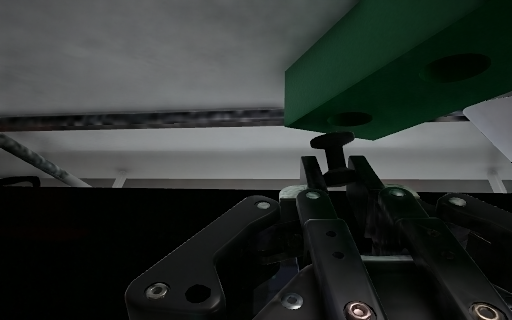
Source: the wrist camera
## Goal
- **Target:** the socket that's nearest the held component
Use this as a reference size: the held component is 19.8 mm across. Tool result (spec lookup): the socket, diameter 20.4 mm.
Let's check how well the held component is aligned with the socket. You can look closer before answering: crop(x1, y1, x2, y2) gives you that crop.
crop(270, 50, 430, 210)
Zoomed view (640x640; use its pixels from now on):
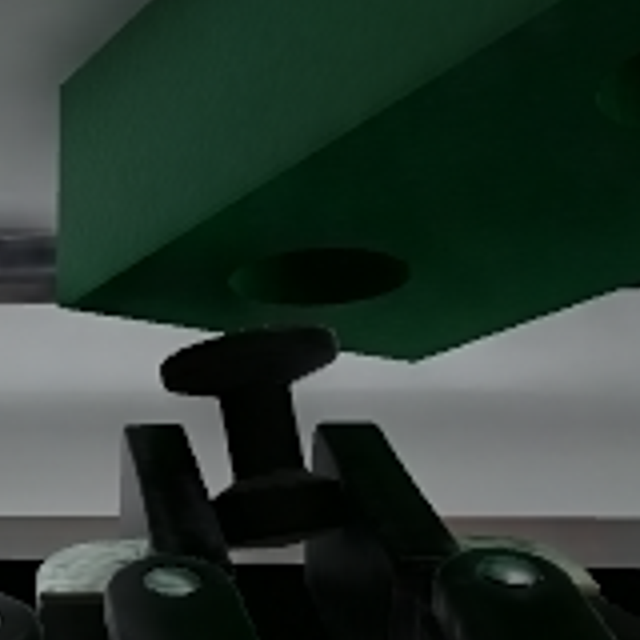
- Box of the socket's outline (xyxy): [229, 248, 411, 305]
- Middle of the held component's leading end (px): [245, 347]
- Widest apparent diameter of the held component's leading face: 180 px
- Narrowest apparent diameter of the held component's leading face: 35 px
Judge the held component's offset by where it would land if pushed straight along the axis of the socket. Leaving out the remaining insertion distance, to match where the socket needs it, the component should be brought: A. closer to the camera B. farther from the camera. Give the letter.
B
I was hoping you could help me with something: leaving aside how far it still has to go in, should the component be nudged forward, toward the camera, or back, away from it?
back
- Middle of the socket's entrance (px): [319, 278]
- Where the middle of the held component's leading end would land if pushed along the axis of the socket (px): [244, 269]
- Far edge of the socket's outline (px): [317, 305]
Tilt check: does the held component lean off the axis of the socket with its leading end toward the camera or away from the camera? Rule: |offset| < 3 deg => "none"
Toward
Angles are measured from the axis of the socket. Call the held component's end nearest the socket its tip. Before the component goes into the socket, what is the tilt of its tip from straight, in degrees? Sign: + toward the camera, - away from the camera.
+5°
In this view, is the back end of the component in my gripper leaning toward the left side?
No
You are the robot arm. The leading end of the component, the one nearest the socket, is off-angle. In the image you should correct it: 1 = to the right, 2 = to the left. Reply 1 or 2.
1
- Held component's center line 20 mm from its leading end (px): [278, 521]
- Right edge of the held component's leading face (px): [335, 330]
